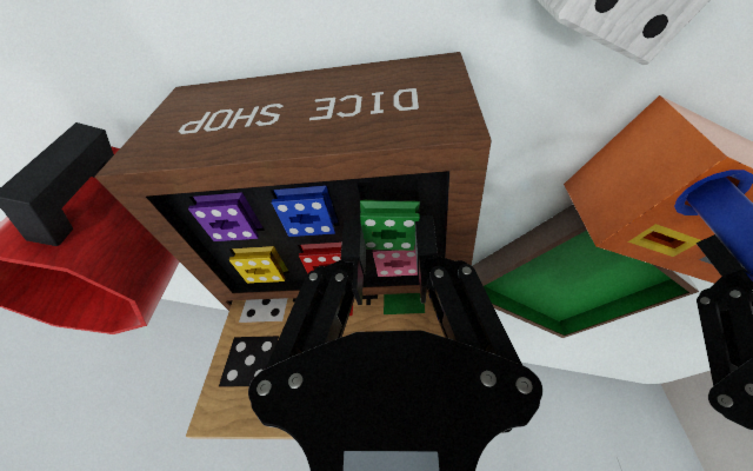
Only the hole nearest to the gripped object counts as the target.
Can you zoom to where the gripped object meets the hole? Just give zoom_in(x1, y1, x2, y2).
zoom_in(330, 140, 460, 270)
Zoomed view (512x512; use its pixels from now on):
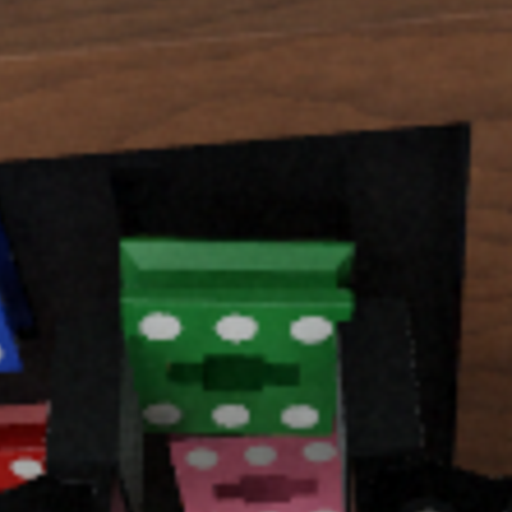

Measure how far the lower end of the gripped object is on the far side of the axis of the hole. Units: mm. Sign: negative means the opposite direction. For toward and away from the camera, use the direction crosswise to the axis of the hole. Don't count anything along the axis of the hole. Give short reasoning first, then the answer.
Leading end at [233, 300], hole at [237, 247]
Gap along the axis ≈ 9.1 mm
Pushed straight in, it lands at [233, 246]
Its miss has a component of 0.3 px towards the camera
Scale that way ≈ 5.84 px/mm
Offset = 0.3 / 5.84 = 0.1 mm
So: -0.1

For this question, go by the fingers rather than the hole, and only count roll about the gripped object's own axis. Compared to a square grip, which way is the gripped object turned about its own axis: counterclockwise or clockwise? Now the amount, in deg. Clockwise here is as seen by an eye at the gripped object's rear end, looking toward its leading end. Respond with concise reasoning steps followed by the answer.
Across its leading end, its midline runs from [131, 298] to [335, 301]
Square in the fingers, that would run from [132, 305] to [335, 295]
So it's rolled about 6° clockwise
So: clockwise, 6°

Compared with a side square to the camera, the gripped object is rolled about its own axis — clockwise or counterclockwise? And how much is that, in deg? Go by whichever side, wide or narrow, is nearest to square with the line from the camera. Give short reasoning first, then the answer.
Across its leading end, its midline runs from [131, 298] to [335, 301]
Square to the camera, that would run from [131, 300] to [335, 299]
So it's rolled about 2° clockwise
So: clockwise, 2°

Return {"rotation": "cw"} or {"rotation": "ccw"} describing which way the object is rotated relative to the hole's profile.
{"rotation": "cw"}

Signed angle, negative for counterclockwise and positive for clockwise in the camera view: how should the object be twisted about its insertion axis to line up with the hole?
-8°

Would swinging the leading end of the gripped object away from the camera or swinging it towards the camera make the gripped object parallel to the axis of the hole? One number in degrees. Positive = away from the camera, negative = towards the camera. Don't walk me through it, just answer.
4

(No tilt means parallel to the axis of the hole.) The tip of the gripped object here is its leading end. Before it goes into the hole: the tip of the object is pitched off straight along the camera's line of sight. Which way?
Toward the lens
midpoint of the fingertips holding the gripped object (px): [233, 355]
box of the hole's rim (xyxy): [106, 149, 354, 331]
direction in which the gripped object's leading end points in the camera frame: [0.02, -0.80, 0.60]
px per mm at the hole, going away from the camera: 5.8
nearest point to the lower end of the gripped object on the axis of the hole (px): [237, 300]
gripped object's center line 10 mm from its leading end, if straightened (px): [233, 363]
